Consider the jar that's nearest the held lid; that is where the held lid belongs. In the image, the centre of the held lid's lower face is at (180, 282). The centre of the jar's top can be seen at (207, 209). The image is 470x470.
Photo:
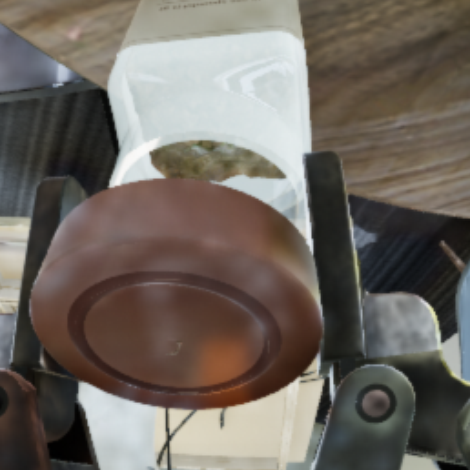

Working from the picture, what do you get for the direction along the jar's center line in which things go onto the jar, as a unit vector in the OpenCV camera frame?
[0.12, -0.64, 0.76]
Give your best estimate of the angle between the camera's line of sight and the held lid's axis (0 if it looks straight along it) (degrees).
49°
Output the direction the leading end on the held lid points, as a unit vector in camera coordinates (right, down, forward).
[0.10, -0.55, 0.83]
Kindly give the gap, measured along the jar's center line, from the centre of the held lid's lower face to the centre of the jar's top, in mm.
18.9 mm
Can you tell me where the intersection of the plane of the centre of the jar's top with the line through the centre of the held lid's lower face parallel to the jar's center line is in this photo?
(192, 200)
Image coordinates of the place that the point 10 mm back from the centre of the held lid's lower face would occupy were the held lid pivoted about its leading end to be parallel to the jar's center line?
(172, 334)
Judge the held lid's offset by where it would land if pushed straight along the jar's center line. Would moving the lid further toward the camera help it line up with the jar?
No
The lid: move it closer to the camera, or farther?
Farther
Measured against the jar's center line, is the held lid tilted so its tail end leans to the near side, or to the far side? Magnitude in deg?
near side, 7°
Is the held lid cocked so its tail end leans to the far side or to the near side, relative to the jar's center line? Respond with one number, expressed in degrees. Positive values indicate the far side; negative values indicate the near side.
-7
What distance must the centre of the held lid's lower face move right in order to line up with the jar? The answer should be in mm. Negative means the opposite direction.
2.9
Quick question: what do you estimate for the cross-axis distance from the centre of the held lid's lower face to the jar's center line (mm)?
3.5 mm
